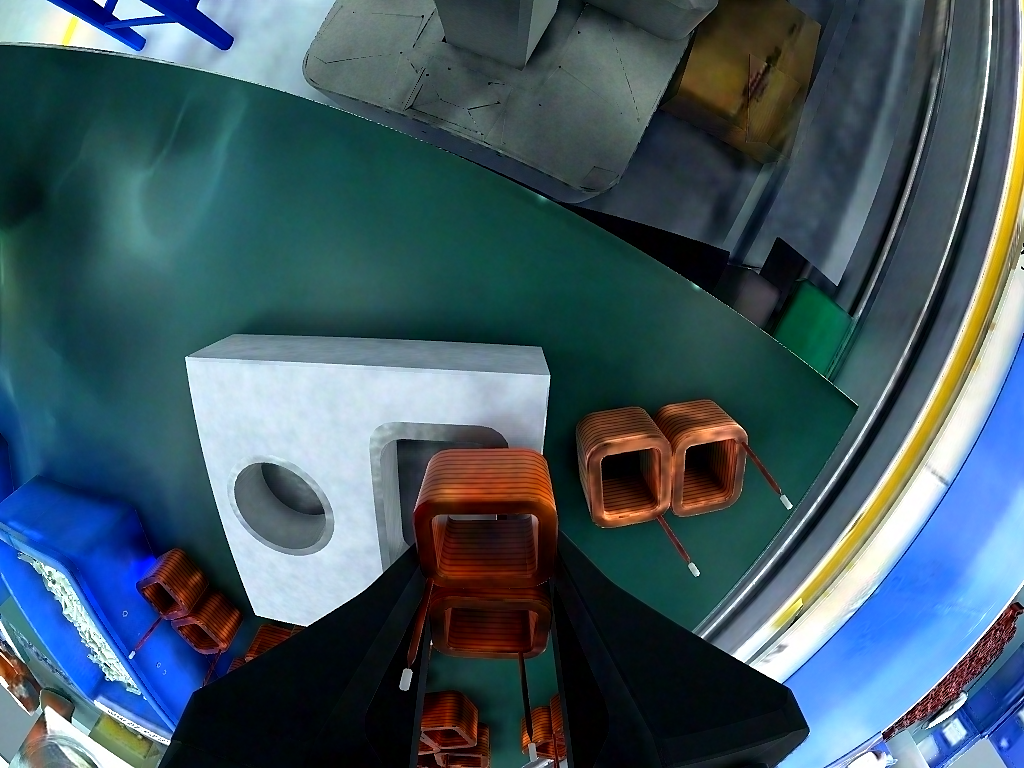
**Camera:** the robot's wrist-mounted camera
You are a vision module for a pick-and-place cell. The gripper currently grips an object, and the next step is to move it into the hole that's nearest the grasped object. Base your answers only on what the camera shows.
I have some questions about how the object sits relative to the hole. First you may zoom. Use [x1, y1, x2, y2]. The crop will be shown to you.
[230, 268, 730, 768]
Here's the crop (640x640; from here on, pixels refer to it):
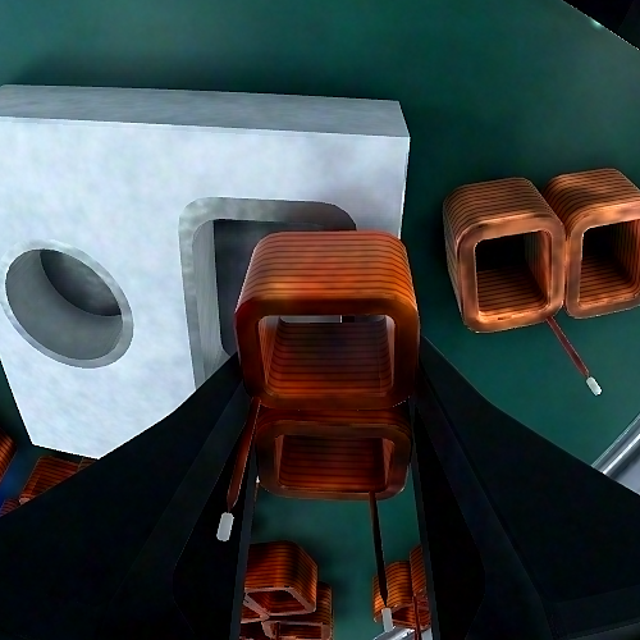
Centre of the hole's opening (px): (269, 331)
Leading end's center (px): (333, 341)
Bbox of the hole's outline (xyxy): [189, 215, 348, 420]
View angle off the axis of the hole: 39°
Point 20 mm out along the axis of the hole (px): (257, 393)
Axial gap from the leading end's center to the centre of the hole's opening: 6 mm
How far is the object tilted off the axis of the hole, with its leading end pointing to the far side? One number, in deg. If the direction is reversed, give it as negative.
0
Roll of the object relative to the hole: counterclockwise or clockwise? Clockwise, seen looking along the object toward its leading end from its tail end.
Counterclockwise
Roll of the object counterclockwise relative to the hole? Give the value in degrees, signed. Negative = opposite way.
3
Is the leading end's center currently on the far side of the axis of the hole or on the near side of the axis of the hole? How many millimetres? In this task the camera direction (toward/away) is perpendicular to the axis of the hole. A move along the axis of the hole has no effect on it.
4 mm to the near side
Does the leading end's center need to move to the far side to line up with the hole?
Yes
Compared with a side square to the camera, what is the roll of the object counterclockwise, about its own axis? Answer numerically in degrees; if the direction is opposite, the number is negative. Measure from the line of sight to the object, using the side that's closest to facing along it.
3
